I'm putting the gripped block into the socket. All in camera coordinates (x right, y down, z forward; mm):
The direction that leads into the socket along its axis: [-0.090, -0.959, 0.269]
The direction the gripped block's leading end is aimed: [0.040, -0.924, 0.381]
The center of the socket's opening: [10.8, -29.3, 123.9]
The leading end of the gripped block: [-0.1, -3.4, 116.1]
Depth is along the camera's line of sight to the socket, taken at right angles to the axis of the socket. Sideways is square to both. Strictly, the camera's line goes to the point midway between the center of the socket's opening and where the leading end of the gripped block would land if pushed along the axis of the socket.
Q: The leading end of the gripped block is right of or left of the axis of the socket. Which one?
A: Left
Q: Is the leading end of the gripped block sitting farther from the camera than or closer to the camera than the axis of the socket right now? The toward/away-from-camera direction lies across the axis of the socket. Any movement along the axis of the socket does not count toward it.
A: Closer
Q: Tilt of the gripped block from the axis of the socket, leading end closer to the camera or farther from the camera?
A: Farther
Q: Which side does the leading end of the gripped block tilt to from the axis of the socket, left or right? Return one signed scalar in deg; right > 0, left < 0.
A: 7
